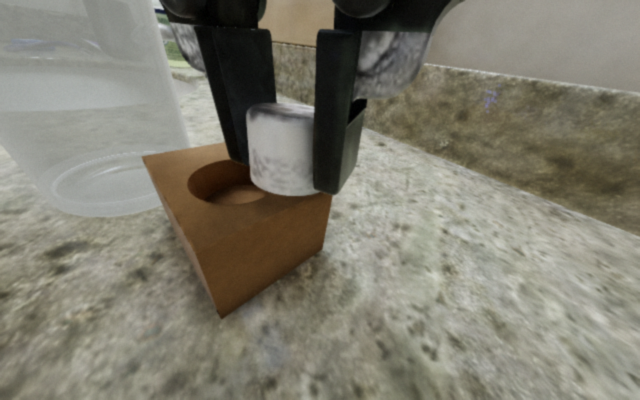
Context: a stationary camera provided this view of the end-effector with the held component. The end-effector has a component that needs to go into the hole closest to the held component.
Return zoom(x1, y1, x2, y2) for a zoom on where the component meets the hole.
zoom(190, 50, 480, 340)
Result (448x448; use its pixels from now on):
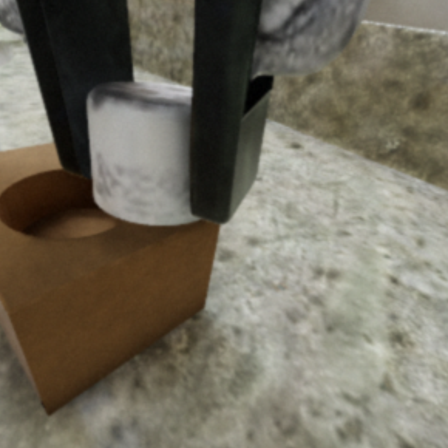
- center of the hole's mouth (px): (72, 197)
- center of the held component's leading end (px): (157, 193)
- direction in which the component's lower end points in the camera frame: [-0.11, 0.84, 0.52]
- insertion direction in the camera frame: [-0.12, 0.80, 0.59]
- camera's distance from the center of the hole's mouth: 8.0 cm
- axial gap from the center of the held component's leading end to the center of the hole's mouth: 3.6 mm
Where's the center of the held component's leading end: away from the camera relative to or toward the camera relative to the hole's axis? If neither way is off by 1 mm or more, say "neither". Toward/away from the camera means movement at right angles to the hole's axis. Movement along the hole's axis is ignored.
toward
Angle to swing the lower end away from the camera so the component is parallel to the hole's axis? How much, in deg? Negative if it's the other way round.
5
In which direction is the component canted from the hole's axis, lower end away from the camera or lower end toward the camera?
toward
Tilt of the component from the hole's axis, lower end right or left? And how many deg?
left, 1°
